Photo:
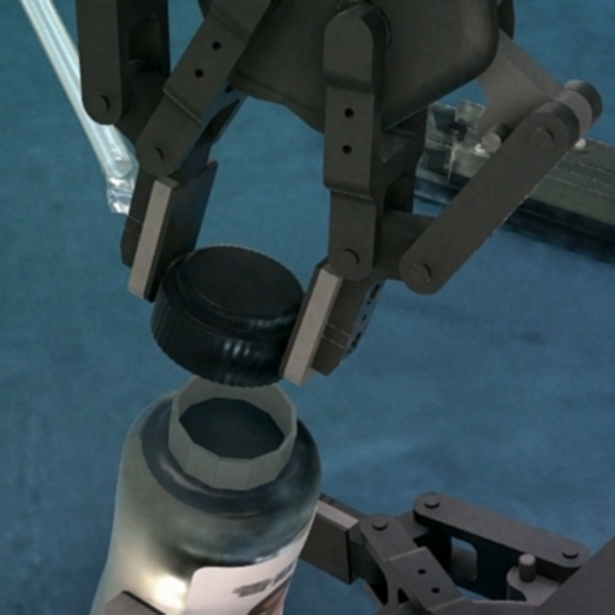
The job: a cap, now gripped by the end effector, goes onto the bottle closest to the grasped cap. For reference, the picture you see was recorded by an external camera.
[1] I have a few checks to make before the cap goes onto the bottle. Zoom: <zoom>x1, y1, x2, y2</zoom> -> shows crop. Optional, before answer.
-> <zoom>60, 190, 400, 530</zoom>
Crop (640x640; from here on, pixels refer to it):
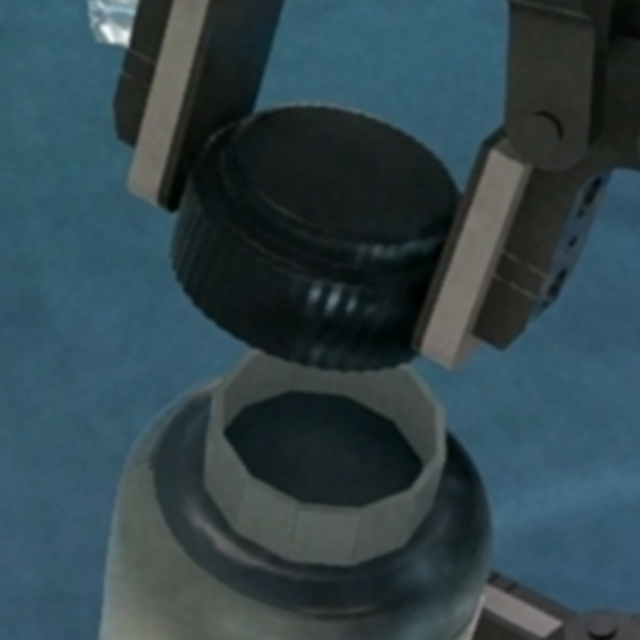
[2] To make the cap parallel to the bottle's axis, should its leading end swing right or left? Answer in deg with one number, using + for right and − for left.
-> 4
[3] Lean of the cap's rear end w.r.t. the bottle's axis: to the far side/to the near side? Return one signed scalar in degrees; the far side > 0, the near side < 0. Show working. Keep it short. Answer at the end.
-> If it were straight, the cap would be seen about 44° from end-on
It's seen about 55° from end-on
Its rear end leans 55 - 44 = 11° to the far side, so its leading end points to the near side
Answer: 11
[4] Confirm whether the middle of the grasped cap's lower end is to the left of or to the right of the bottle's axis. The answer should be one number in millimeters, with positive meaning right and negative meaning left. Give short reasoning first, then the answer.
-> Leading end at (310, 281), bottle at (329, 421)
Gap along the axis ≈ 27.4 mm
Pushed straight on, it lands at (284, 405)
Its miss has a component of 47.9 px left
Scale that way ≈ 6.7 px/mm
Offset = 47.9 / 6.7 = 7.1 mm
Answer: -7.1
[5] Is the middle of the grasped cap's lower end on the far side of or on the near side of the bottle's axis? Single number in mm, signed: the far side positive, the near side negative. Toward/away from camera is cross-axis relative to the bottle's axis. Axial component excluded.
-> 1.2
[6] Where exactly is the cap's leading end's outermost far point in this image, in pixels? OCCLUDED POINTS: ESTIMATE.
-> (326, 202)
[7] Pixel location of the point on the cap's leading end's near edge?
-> (292, 366)
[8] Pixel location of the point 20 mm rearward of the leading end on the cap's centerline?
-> (345, 169)
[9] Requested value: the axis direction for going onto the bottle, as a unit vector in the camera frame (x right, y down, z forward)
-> [-0.18, 0.69, 0.70]
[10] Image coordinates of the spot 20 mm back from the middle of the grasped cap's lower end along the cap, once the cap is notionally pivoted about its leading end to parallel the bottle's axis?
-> (330, 183)
